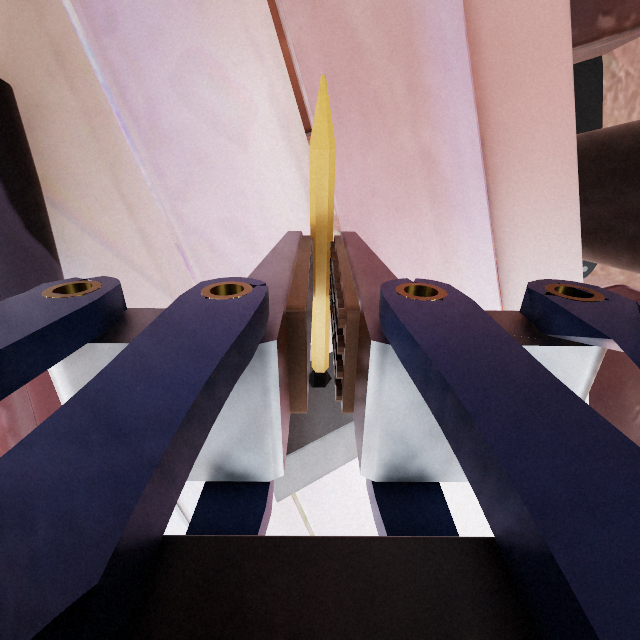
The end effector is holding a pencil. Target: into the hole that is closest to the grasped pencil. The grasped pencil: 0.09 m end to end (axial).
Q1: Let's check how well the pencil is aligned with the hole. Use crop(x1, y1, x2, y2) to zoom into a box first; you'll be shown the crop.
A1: crop(260, 300, 370, 410)
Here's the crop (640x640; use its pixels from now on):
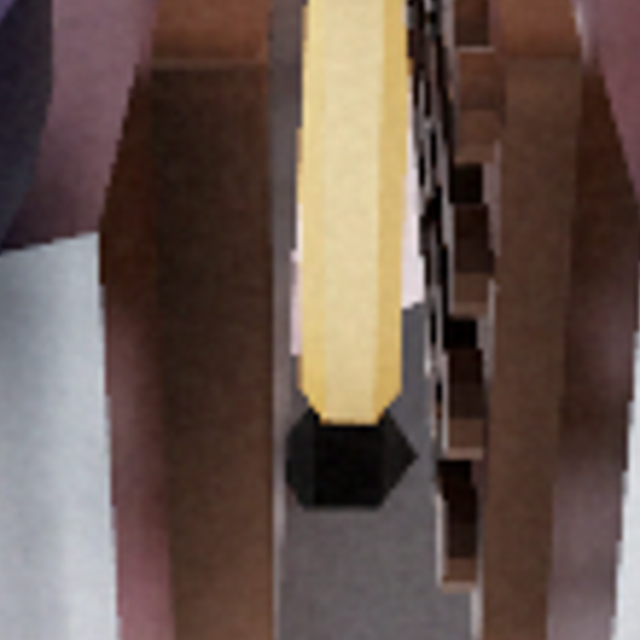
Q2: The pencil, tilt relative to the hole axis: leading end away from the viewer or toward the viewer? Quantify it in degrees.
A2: toward, 8 deg
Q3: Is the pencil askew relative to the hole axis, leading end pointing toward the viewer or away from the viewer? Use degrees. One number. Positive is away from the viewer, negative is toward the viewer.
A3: -8
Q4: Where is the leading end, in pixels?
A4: (350, 389)
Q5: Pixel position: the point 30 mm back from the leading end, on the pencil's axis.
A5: (354, 16)
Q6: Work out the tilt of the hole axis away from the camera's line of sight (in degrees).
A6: 34 deg
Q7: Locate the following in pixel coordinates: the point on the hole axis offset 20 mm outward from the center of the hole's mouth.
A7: (341, 269)
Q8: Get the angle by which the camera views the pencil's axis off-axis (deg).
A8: 43 deg
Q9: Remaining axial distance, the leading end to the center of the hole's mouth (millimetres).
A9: 7.4 mm
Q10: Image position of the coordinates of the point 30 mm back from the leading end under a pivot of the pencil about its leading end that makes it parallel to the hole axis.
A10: (346, 64)
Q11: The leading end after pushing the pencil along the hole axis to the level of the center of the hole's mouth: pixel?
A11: (350, 454)
